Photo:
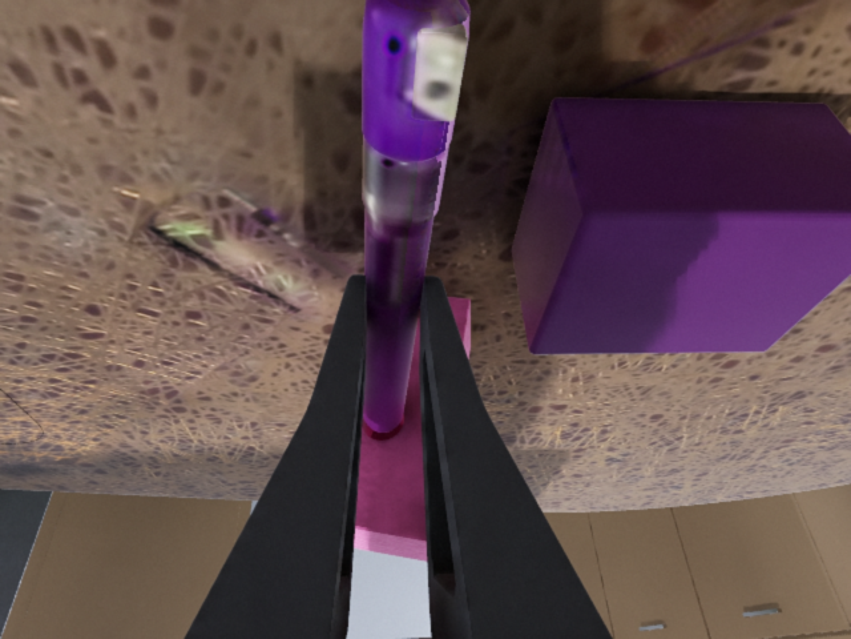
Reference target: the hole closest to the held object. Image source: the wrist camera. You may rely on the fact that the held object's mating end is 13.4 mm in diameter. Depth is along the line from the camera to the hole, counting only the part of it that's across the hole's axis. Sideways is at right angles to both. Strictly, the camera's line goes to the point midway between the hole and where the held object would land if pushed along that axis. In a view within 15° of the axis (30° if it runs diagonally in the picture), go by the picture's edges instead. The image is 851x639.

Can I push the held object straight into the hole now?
No. Tilt the held object's tail end 9° to the left and 4° away from the viewer, pivoting on its leading end. Then guide it straight in.
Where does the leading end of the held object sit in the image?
(382, 417)
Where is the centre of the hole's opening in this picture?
(382, 419)
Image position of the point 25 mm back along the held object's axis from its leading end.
(385, 383)
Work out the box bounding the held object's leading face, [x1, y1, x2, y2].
[365, 401, 400, 434]
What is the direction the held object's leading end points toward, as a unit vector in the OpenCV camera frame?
[-0.10, 0.56, 0.82]
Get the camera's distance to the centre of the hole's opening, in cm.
18.4 cm
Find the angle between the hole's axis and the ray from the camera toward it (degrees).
25
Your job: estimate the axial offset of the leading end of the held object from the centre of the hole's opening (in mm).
2.2
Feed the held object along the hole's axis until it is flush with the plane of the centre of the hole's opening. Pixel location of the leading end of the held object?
(383, 420)
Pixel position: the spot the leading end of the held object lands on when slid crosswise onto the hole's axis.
(381, 417)
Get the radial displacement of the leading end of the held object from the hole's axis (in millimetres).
0.4
